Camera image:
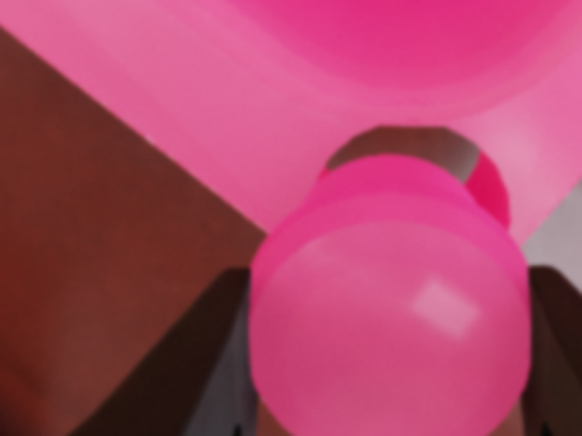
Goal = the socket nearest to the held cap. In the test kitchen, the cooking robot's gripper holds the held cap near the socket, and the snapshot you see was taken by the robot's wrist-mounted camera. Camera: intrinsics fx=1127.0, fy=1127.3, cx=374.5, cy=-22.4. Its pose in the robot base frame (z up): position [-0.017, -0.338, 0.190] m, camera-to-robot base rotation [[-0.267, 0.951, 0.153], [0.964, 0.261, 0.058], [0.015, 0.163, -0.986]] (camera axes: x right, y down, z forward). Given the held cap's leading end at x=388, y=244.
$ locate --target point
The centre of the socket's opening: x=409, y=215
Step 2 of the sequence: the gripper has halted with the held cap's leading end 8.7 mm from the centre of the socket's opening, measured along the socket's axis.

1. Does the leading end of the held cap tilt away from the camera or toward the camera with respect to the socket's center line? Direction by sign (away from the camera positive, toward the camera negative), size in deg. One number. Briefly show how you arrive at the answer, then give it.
Leading end at x=388, y=244
20 mm back along its center line: x=389, y=349
If it were straight, that would be at x=394, y=328
The difference has a component of 20.7 px away from the camera
At about 9.83 px/mm, that's 20.7 / 9.83 = 2.1 mm
Its tail end leans asin(2.1 / 20) = 6° that way, so its leading end points toward the camera
=> -6
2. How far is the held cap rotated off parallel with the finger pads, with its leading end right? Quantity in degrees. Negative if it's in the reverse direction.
0
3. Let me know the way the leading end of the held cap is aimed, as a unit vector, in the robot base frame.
[-0.11, -0.01, -0.99]
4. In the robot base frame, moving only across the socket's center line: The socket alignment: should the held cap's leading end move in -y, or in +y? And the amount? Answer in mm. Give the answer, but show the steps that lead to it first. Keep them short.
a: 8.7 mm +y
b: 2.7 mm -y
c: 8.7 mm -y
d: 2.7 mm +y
Move right ≈ 2.8 mm, along [-0.36, 0.93, 0.00]
Move away from the camera ≈ 0.2 mm, along [0.93, 0.36, 0.00]
y: 2.8 × 0.93 + 0.2 × 0.36 = 2.7 mm
=> d
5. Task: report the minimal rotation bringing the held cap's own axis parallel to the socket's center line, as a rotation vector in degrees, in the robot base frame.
[0, -6, 0]
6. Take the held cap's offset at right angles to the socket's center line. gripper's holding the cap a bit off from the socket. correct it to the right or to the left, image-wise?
to the right
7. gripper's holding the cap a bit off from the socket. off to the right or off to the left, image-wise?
to the left
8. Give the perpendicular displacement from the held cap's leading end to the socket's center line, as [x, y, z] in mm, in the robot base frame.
[-0.8, 2.7, 0.0]
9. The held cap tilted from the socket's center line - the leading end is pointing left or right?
Right
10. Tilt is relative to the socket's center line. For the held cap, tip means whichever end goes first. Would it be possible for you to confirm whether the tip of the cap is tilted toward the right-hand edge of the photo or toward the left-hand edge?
It is tilted toward the right-hand edge.
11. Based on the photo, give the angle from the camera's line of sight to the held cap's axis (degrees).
29°
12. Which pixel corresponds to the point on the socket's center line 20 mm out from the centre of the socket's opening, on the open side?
x=418, y=288
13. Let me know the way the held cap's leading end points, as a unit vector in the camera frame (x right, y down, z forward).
[0.01, -0.27, 0.96]
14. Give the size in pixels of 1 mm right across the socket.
8.3
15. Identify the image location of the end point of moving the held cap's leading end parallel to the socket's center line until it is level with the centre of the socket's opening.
x=386, y=216
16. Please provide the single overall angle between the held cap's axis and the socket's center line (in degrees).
6°
